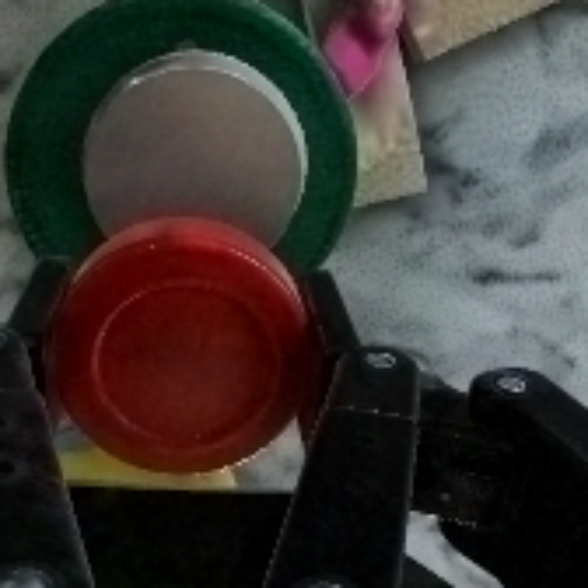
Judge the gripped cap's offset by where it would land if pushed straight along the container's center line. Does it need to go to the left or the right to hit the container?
right
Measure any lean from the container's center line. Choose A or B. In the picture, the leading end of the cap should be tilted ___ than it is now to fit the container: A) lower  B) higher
A
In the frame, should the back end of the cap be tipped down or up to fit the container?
up
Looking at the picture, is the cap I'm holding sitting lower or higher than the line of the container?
lower
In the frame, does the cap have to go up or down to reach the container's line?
It has to go up in the frame.
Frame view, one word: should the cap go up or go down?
up
